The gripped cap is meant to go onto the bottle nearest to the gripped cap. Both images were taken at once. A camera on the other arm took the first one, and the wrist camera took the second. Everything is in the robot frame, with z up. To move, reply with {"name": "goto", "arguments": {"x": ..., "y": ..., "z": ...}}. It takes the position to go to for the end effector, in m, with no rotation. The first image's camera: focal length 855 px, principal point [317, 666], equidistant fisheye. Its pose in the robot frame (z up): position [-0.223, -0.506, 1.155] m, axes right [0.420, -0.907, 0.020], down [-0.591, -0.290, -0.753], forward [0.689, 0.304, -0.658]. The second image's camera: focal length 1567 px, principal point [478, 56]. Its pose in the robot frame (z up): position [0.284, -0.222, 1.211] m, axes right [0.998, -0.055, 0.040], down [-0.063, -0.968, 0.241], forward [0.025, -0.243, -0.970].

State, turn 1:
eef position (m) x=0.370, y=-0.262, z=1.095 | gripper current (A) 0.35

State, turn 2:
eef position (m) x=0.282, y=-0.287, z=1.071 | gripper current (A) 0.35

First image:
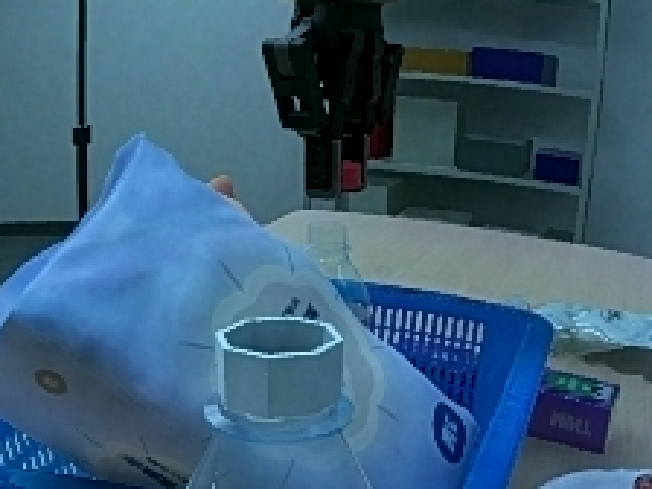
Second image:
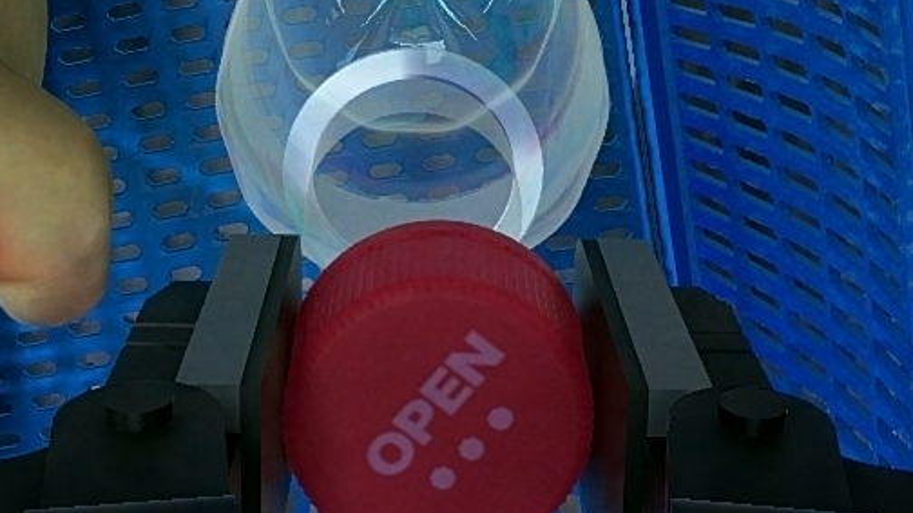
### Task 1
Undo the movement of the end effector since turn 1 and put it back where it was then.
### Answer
{"name": "goto", "arguments": {"x": 0.370, "y": -0.262, "z": 1.095}}
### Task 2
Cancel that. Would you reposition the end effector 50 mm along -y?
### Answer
{"name": "goto", "arguments": {"x": 0.282, "y": -0.337, "z": 1.071}}
